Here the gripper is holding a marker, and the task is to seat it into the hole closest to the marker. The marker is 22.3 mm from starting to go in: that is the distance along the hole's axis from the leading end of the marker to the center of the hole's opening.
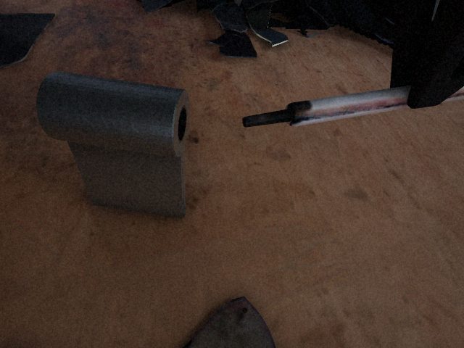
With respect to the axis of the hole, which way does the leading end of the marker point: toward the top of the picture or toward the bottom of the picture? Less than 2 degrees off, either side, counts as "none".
down

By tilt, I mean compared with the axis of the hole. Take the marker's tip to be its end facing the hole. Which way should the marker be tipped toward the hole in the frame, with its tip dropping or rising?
rising

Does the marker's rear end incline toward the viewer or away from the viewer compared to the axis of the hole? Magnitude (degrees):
16 degrees away

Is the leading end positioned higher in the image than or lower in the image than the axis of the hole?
higher
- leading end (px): [243, 122]
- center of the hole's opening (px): [182, 124]
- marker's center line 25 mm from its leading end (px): [304, 112]
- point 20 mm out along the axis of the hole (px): [235, 131]
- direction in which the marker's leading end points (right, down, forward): [-0.96, 0.19, -0.20]
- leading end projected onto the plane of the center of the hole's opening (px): [183, 113]
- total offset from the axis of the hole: 3.9 mm
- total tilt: 23 degrees
